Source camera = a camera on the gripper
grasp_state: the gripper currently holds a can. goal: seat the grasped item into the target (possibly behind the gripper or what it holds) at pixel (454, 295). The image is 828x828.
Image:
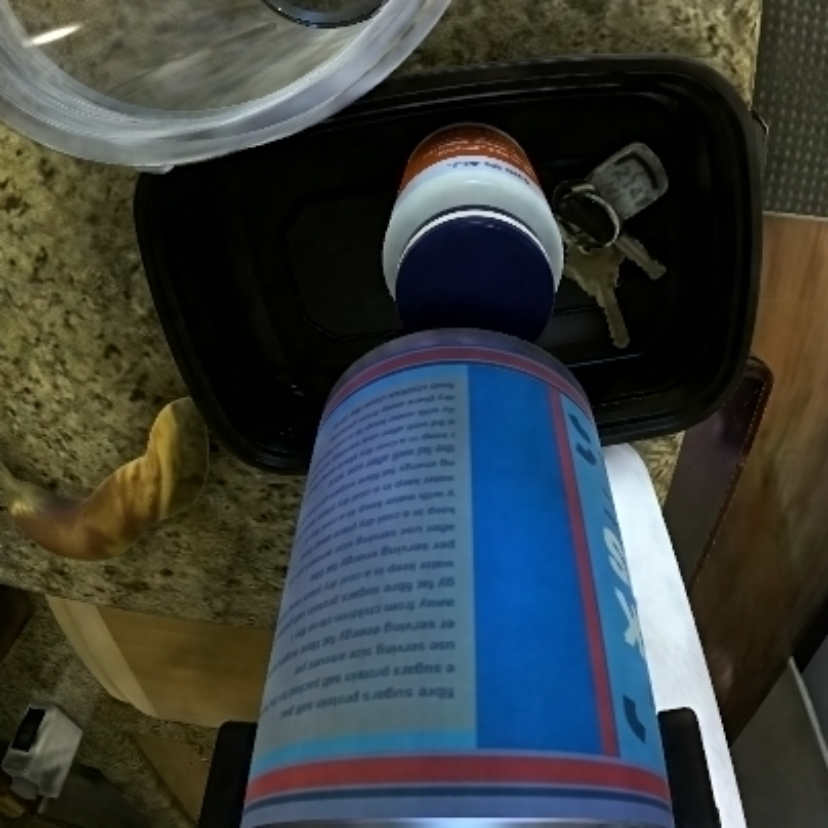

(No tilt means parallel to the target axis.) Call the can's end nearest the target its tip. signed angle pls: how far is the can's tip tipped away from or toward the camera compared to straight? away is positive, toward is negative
-6°

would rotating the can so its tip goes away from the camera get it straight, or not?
yes

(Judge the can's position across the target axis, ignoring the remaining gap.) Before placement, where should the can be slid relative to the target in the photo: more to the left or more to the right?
It should be slid more to the left.

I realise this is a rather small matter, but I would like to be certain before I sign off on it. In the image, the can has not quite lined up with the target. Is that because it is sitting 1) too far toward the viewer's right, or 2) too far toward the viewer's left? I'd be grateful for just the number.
1

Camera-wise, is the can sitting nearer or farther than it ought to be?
farther

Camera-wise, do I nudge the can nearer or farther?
nearer

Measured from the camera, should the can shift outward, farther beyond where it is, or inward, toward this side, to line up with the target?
Inward
